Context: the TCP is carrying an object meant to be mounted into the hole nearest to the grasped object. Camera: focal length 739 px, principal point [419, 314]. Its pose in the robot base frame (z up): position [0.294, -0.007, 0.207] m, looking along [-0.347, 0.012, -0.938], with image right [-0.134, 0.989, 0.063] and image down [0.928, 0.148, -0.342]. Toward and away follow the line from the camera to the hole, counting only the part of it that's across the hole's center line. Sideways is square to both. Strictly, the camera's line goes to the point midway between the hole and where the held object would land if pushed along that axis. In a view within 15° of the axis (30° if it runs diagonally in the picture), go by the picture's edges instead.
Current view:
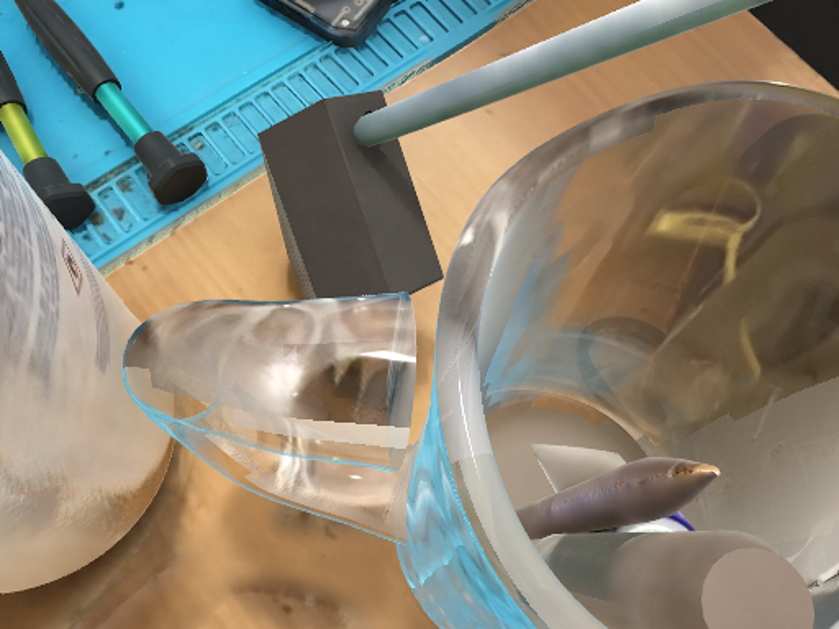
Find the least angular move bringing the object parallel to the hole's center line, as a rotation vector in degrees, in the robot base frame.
[-6, -6, 6]

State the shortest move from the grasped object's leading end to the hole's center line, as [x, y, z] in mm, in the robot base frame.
[-3.7, 2.7, -2.6]

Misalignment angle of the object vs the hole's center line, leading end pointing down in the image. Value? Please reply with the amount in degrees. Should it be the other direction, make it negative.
-1.3

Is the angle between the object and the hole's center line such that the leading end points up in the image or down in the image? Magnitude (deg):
1.3° up

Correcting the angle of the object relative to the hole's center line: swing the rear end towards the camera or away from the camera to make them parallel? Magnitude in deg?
10.2° away

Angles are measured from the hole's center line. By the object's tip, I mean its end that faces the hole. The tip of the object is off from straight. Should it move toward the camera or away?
toward

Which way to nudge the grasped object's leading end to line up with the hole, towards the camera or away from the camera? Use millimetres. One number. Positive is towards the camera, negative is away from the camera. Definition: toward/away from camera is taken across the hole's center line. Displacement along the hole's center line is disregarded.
-5

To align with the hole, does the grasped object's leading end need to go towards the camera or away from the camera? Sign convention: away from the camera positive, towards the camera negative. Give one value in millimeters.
5
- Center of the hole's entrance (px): [373, 129]
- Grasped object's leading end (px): [359, 134]
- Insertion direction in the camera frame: [-0.73, 0.15, 0.67]
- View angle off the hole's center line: 48.9°
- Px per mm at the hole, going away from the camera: 3.1
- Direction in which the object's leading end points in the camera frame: [-0.63, 0.04, 0.78]
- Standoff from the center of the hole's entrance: 0 mm
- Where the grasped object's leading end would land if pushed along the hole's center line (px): [358, 135]
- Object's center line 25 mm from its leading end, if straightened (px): [451, 92]
